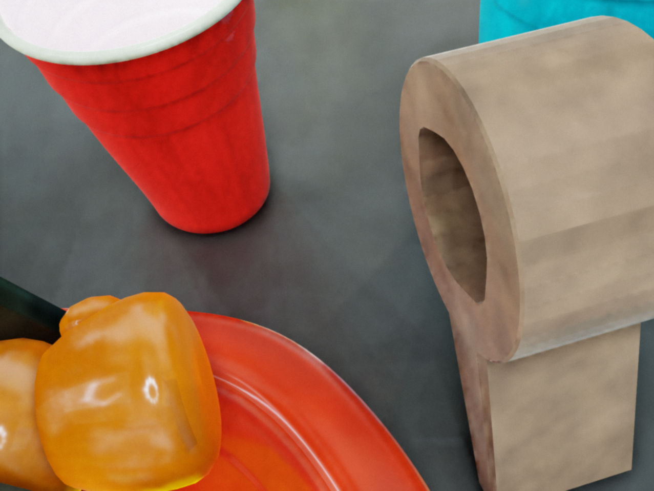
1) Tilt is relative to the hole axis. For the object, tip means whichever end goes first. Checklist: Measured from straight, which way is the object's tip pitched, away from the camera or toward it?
The tip is pitched 2° toward the camera.
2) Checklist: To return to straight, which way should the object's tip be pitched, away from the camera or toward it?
The tip should be pitched 2° away from the camera.
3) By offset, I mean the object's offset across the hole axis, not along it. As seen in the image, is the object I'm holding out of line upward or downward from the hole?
downward
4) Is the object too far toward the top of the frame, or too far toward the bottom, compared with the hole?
Too far toward the bottom
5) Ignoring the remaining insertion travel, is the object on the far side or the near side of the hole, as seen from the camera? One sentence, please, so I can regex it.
It is on the near side.
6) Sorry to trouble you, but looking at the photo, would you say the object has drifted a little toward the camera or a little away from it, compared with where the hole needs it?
toward
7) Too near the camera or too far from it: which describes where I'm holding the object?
Too near the camera.
